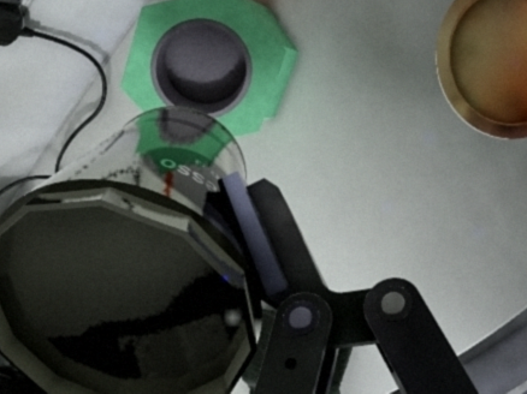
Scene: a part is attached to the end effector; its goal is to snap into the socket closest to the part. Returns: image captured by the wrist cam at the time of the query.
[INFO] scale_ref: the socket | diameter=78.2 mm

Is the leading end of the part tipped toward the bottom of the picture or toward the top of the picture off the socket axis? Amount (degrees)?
6° down
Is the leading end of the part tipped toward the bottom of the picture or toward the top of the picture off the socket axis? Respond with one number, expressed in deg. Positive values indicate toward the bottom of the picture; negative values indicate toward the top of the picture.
6
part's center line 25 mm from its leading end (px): (168, 190)
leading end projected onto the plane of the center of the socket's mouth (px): (205, 108)
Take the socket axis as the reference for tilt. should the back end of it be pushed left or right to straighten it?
left
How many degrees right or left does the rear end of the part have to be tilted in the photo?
3° left.
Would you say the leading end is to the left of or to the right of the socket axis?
right
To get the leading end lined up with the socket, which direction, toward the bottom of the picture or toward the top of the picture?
up
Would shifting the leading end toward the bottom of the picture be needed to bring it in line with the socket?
no
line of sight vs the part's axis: 19°
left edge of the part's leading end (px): (107, 170)
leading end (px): (175, 175)
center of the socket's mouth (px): (200, 70)
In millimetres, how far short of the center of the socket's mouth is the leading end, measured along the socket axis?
Hard to tell from nearly end-on: about 120 to 155 mm. A look from the side would settle it.
